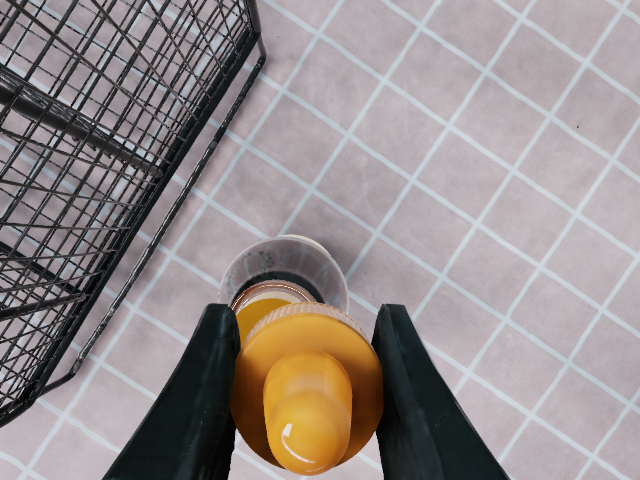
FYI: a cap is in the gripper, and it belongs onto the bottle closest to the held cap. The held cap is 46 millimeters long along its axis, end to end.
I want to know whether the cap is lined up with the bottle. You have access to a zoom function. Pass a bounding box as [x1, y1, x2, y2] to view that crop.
[130, 190, 420, 480]
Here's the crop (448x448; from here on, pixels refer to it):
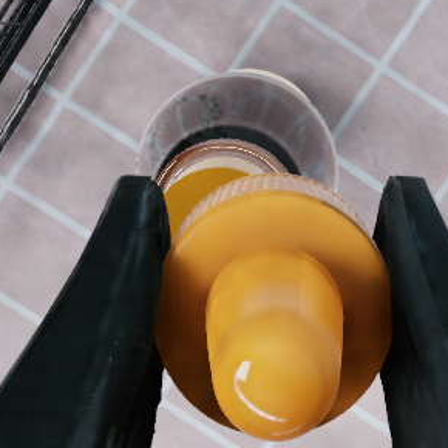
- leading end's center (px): [273, 280]
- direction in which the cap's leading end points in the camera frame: [-0.03, 0.07, 1.00]
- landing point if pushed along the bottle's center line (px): [273, 236]
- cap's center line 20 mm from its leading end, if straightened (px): [272, 330]

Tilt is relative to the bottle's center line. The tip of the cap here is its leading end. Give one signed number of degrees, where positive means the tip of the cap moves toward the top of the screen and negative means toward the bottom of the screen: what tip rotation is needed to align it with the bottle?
5

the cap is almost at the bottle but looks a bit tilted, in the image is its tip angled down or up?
its tip is angled down.

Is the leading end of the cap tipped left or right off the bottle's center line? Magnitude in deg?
0°

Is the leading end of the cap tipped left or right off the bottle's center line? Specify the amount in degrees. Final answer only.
0°
